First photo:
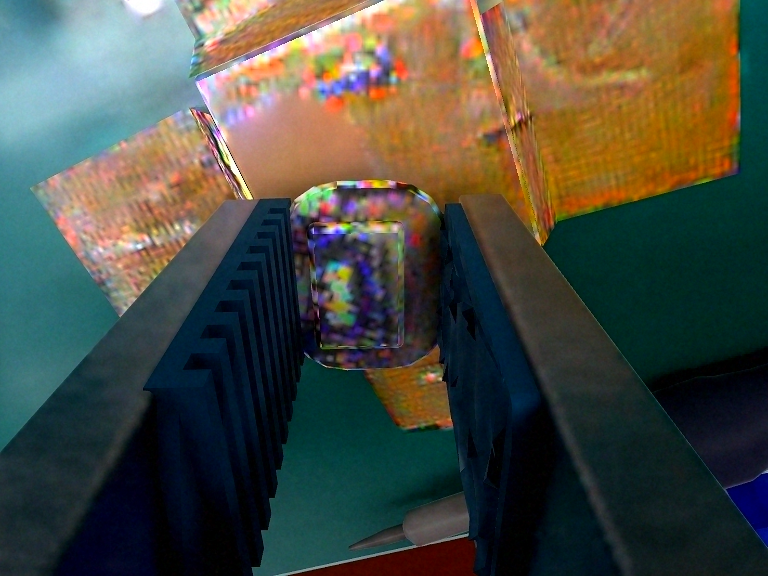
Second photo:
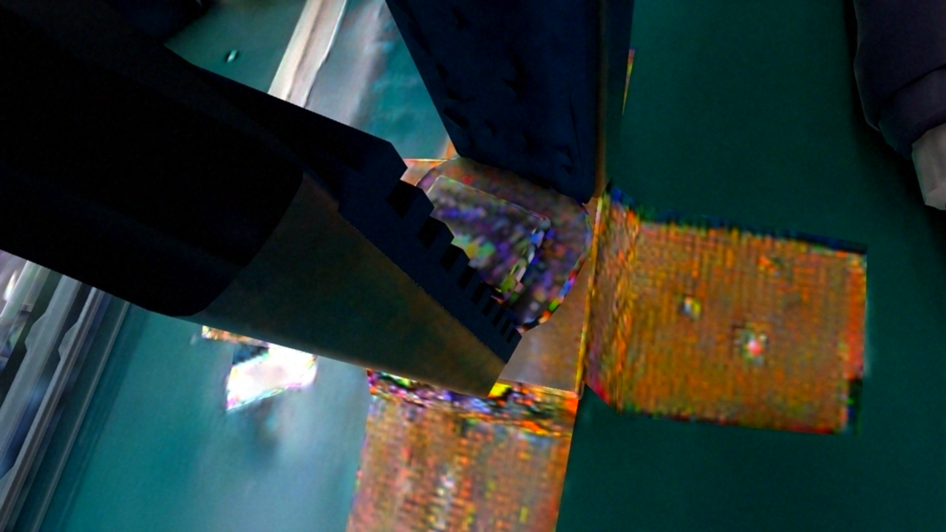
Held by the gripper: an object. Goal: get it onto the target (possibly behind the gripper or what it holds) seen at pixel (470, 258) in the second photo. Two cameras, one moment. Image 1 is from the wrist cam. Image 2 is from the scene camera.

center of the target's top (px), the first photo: (377, 169)
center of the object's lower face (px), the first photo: (366, 280)
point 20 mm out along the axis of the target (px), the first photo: (369, 209)
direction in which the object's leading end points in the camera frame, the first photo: [-0.01, -0.44, 0.90]
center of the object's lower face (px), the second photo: (482, 238)
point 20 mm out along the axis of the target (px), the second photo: (434, 214)
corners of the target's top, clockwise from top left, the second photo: (390, 155), (610, 159), (582, 401), (334, 354)
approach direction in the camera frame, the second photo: [0.27, 0.32, 0.91]
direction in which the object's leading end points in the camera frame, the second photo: [0.27, 0.38, 0.89]
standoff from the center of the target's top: 21.9 mm
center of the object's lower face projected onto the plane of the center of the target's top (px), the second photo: (511, 282)
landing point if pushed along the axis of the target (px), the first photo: (375, 224)
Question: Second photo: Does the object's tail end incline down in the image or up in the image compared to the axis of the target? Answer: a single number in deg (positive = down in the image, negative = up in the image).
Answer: -3.5
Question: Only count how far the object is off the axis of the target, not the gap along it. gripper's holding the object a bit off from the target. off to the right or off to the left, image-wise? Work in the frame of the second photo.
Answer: to the right
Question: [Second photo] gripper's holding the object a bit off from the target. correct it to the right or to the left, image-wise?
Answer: to the left
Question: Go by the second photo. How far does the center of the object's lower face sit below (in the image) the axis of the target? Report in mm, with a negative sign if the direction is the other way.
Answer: 5.7
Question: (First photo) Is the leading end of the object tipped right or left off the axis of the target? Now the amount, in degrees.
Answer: 2.7° left
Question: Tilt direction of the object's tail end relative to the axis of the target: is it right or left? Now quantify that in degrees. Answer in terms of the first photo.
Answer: 2.7° right
